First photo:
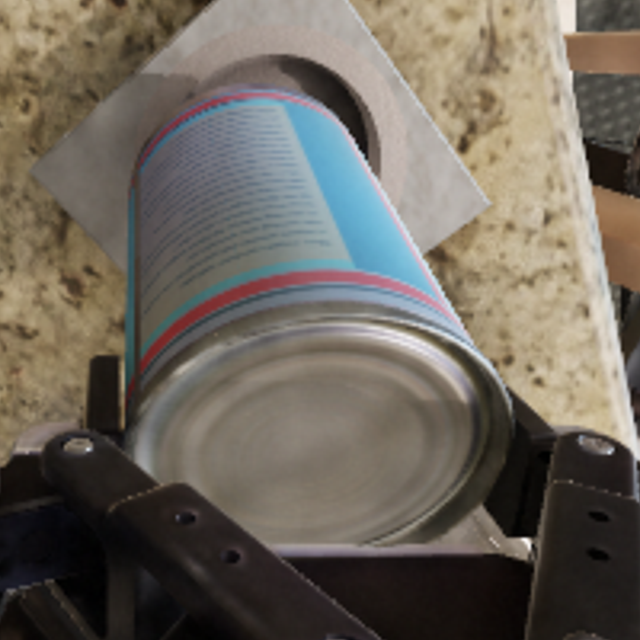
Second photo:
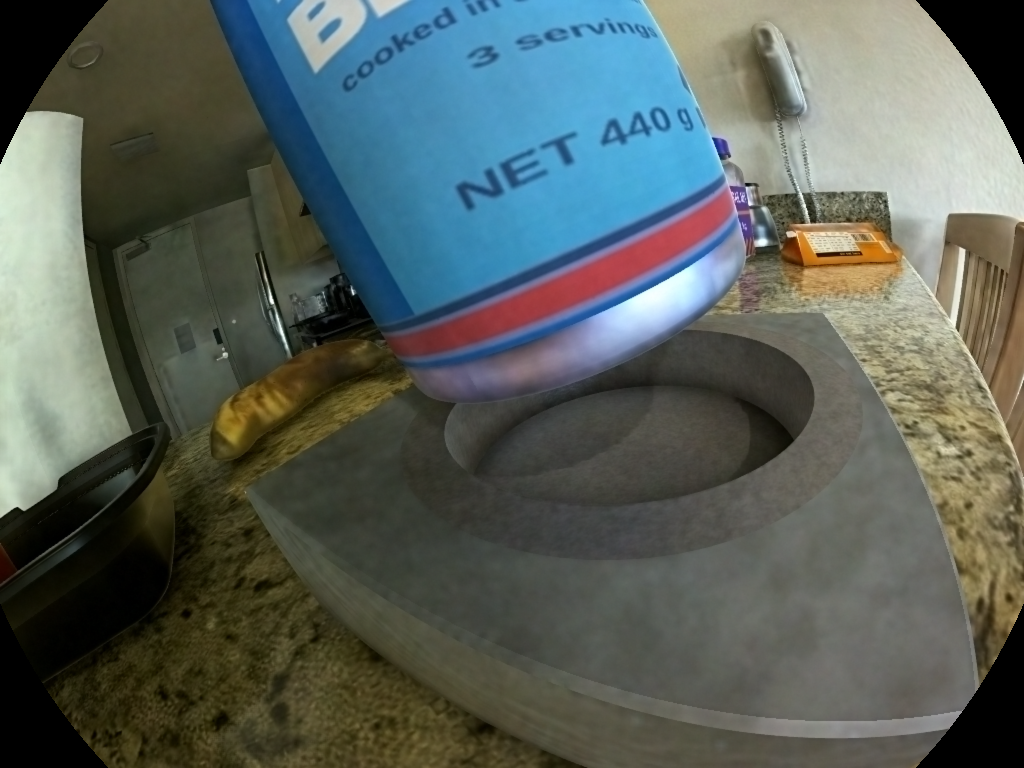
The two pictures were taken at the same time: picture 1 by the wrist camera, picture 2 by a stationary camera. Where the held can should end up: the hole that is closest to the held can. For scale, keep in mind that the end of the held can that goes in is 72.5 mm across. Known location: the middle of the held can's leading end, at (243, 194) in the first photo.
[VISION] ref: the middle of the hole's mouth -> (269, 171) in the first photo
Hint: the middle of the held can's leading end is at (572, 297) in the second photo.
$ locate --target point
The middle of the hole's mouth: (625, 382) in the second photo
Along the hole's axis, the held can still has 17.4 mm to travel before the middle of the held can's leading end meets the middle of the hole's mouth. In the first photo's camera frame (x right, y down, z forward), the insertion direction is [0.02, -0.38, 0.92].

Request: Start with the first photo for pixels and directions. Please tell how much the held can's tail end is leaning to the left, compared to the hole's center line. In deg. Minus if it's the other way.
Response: -2
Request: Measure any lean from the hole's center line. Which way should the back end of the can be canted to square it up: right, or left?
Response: It should be canted left.
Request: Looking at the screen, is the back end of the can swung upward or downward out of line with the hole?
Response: downward
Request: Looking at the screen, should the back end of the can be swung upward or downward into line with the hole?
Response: upward
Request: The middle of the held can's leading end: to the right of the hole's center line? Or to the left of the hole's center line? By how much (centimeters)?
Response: left, 1.0 cm
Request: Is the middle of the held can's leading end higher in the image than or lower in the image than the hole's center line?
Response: lower
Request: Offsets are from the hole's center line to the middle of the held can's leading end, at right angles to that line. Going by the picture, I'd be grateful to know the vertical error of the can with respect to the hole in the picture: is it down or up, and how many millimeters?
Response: Down, 4 mm
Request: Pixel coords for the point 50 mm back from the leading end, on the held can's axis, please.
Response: (266, 284)
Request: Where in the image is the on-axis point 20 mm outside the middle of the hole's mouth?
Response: (276, 184)
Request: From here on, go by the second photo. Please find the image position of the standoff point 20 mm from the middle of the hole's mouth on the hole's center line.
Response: (610, 283)
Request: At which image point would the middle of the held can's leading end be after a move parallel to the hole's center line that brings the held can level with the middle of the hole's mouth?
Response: (587, 375)
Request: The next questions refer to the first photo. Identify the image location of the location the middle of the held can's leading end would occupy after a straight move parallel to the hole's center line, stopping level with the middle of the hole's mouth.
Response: (239, 183)
